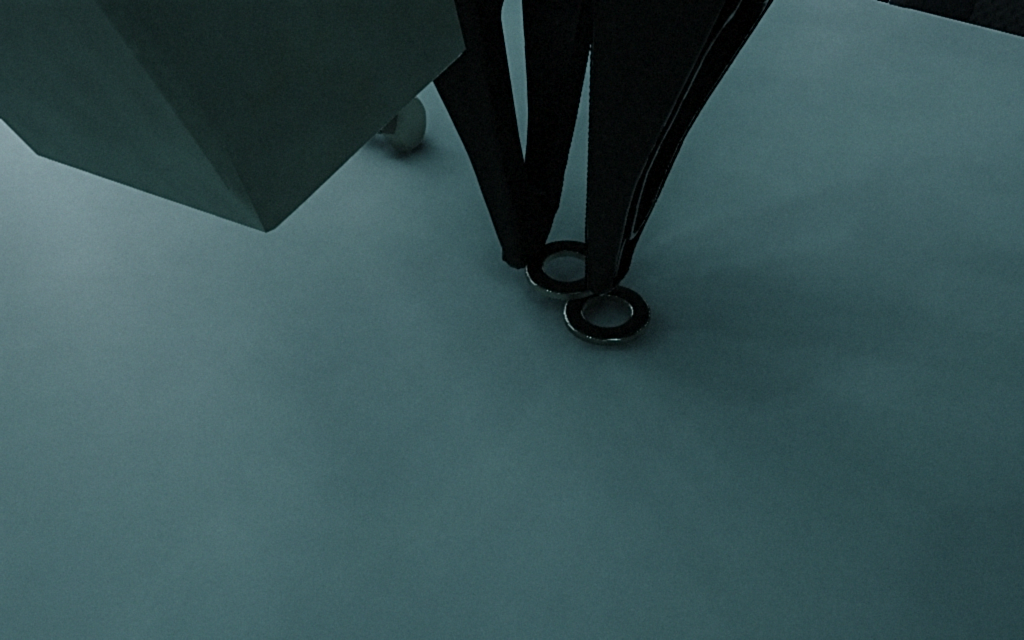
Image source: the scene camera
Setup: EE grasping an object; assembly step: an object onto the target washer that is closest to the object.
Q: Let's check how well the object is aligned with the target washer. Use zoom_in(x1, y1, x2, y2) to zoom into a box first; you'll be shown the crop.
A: zoom_in(420, 100, 720, 400)
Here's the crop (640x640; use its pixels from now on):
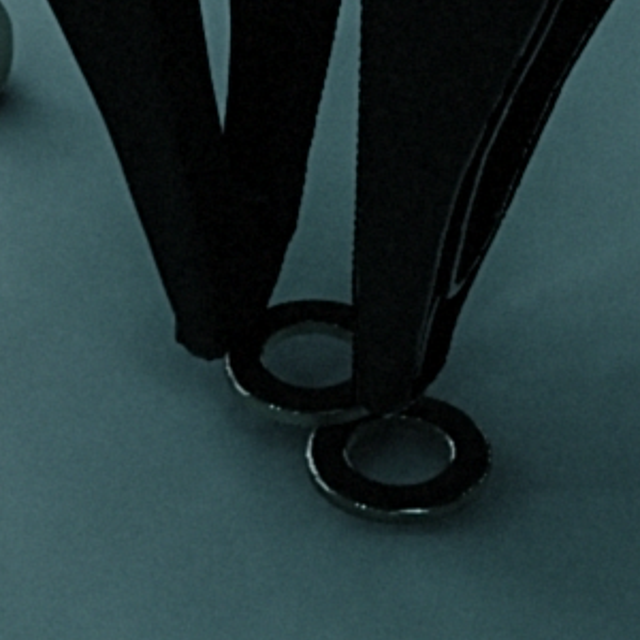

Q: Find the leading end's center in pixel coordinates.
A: (313, 366)

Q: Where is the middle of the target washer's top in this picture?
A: (398, 448)

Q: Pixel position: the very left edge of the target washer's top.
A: (305, 446)

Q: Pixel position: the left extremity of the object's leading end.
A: (224, 364)

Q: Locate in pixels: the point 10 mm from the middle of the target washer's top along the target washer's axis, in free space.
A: (402, 373)

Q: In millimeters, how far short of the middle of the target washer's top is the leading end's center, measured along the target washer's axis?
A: 2.9 mm

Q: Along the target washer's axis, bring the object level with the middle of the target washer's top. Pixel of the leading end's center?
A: (313, 387)

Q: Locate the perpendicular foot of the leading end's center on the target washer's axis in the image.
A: (399, 427)

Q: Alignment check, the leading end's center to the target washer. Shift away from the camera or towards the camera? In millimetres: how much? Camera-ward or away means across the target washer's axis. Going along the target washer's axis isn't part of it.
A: Towards, 10.2 mm

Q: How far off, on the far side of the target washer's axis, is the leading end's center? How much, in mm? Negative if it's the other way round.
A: 10.2

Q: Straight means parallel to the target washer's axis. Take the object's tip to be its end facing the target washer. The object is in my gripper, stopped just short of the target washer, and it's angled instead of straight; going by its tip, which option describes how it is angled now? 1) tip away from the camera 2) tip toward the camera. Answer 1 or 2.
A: 1

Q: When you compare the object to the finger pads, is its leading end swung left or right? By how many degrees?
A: Can't tell exactly from this view: somewhere between 12° left and 17° right. A closer look or another angle would help.

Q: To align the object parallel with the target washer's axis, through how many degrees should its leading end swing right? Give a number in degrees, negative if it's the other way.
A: 1

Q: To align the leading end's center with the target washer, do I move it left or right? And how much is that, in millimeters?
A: Right, 9.3 mm

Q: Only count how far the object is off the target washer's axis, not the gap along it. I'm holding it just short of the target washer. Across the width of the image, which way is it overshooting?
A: To the left.
